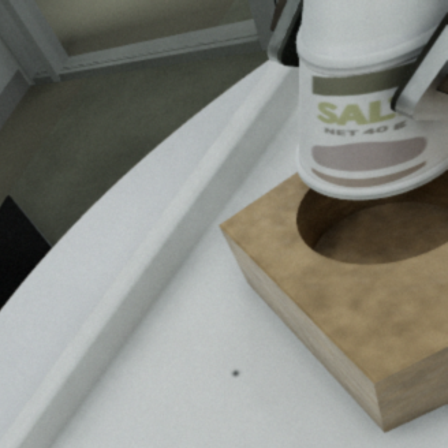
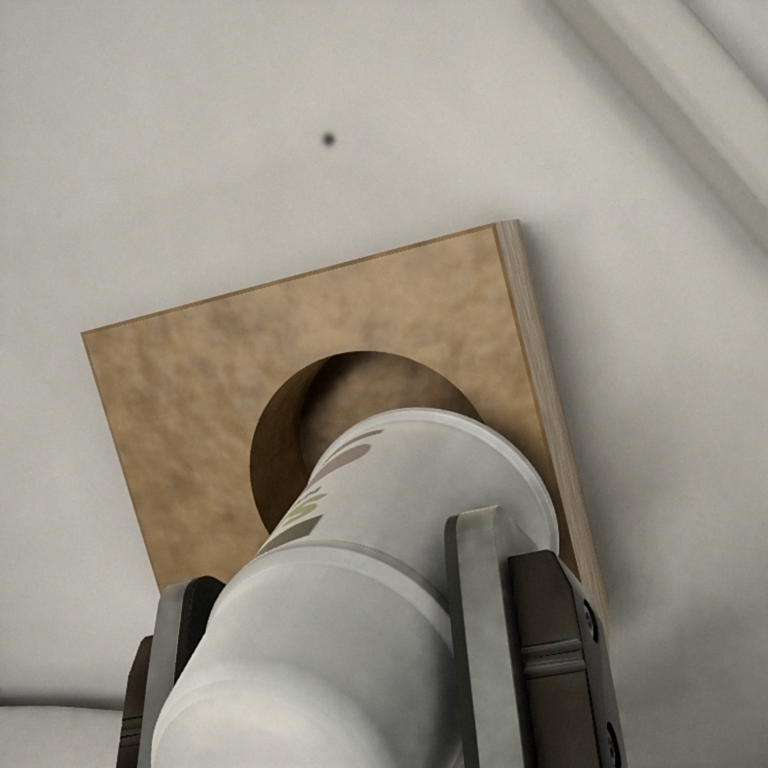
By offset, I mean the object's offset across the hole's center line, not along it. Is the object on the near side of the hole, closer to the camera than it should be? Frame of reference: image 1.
No
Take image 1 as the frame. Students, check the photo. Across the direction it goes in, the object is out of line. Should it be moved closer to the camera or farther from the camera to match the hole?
Closer
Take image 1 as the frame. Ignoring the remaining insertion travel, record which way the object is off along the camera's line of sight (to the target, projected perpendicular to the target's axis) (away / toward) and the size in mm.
Away, 15 mm
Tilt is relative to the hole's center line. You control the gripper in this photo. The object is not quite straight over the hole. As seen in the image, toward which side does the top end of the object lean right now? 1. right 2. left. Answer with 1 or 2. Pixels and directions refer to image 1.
1
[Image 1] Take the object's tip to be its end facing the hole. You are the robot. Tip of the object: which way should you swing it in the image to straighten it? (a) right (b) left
a
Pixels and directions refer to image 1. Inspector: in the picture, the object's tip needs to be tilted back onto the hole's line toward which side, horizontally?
Right
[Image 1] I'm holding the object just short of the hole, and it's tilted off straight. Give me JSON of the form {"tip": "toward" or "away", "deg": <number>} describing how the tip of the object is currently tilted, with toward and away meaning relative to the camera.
{"tip": "away", "deg": 2}
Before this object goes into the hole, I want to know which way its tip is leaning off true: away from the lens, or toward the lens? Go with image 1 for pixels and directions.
Away from the lens
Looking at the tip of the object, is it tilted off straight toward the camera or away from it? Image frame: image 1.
Away
